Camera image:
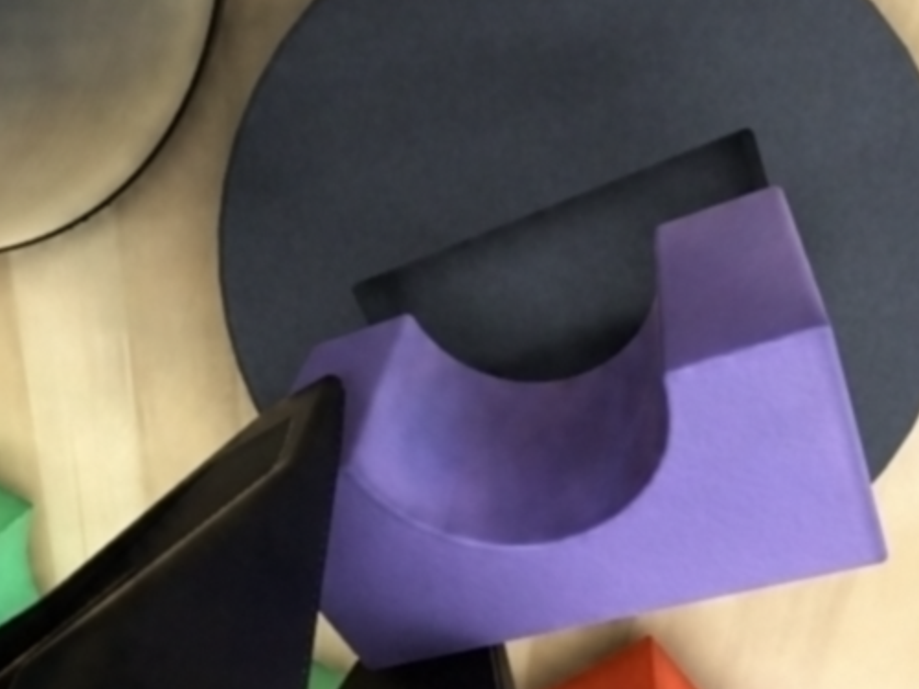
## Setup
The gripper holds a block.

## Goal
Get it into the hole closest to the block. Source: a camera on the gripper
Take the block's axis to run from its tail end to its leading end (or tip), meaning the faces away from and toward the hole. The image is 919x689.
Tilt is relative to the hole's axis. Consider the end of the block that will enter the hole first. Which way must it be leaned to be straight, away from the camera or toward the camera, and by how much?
Away from the camera, 14°
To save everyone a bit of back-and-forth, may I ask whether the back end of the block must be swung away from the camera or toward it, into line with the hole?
Toward
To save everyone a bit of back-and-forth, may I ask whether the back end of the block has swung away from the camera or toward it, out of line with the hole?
Away
